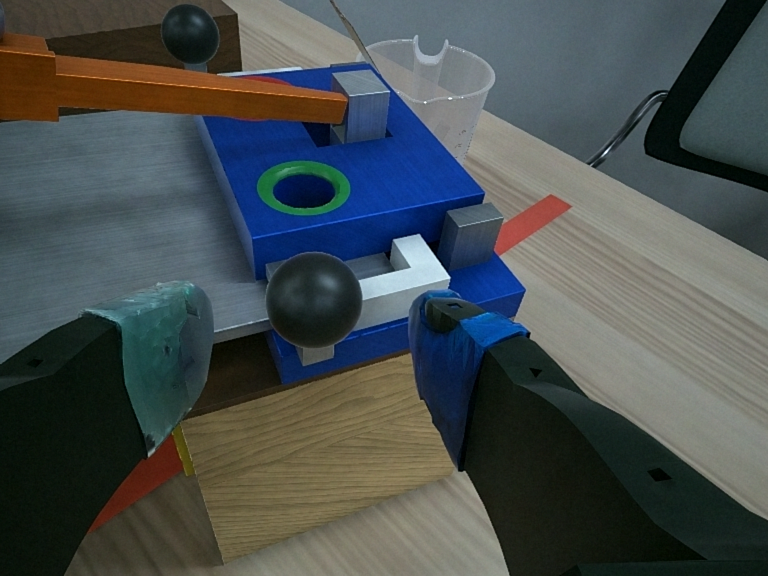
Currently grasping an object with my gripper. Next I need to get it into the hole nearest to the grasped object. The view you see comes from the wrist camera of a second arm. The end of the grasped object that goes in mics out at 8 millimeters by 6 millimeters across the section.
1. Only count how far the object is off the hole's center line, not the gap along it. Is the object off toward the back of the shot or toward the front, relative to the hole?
Toward the front

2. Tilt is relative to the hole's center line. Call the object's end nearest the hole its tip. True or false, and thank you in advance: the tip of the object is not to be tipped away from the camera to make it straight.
True

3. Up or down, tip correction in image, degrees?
Up 9°

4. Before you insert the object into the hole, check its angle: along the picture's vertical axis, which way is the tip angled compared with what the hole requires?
Down

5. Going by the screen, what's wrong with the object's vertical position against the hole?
It's high

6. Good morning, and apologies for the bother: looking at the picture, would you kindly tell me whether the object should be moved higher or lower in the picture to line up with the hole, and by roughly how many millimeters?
Lower, by 3 mm

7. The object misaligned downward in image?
No
